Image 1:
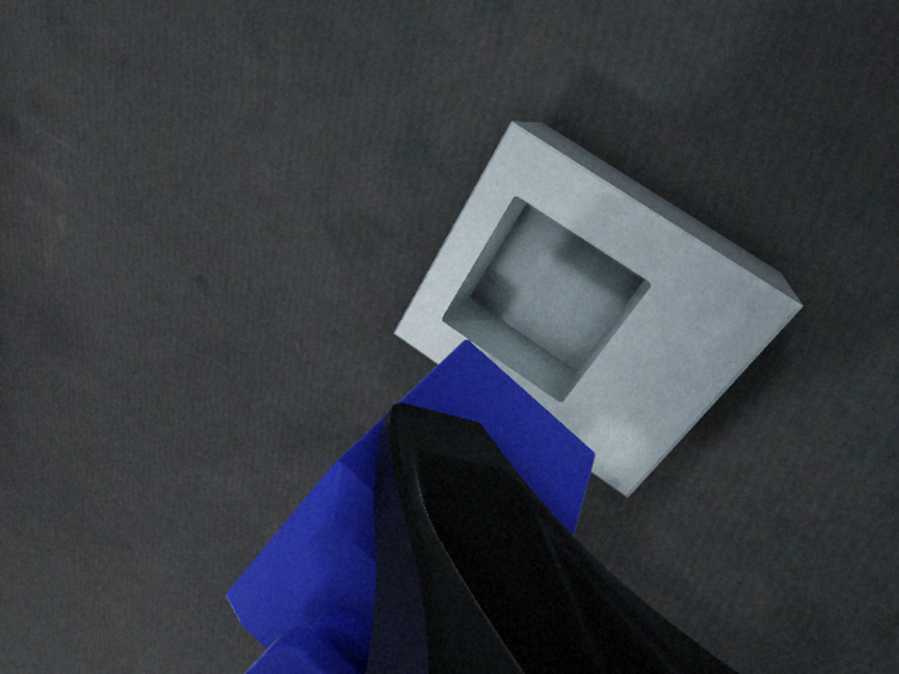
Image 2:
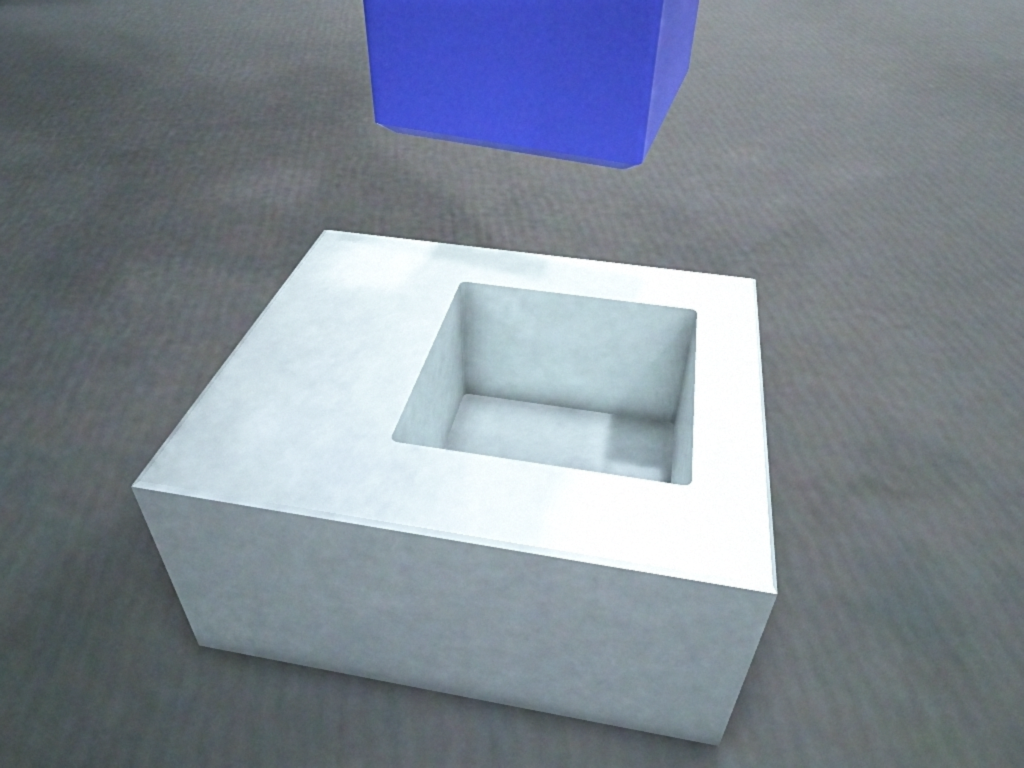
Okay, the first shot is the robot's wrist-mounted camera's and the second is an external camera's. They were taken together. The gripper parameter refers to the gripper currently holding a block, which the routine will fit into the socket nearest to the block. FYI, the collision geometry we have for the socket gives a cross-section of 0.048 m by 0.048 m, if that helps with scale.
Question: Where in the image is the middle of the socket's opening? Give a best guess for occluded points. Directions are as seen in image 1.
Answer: (539, 303)
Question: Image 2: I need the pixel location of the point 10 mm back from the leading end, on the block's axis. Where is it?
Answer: (544, 48)
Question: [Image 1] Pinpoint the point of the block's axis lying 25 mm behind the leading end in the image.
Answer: (451, 491)
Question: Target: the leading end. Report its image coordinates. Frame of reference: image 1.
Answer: (481, 445)
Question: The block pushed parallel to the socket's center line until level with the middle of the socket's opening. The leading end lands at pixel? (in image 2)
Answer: (535, 268)
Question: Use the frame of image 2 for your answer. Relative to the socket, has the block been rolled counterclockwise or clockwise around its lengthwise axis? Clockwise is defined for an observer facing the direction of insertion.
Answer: clockwise
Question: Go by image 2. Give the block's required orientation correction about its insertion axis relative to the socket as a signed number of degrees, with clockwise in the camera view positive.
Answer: -7.8°
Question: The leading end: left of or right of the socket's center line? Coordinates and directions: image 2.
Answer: left
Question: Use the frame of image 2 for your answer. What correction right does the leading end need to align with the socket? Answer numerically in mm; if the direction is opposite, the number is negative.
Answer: 6
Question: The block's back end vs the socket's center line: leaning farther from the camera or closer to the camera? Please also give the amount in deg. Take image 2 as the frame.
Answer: 0.3 degrees closer
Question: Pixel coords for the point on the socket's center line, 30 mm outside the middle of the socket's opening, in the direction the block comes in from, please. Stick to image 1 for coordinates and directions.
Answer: (515, 331)
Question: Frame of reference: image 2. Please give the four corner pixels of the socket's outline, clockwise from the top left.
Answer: (460, 281), (697, 309), (691, 486), (389, 441)
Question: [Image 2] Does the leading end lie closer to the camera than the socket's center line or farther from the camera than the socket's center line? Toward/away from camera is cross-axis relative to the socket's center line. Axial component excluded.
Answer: farther
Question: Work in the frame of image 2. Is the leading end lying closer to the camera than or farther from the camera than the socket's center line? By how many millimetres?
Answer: 33 mm farther
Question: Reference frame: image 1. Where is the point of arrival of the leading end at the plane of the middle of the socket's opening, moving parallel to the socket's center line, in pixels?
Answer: (512, 396)
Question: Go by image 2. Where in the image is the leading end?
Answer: (542, 104)
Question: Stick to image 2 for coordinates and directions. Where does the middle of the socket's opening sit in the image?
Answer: (559, 368)
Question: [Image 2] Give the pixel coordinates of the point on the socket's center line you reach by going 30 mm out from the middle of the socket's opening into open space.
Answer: (569, 218)
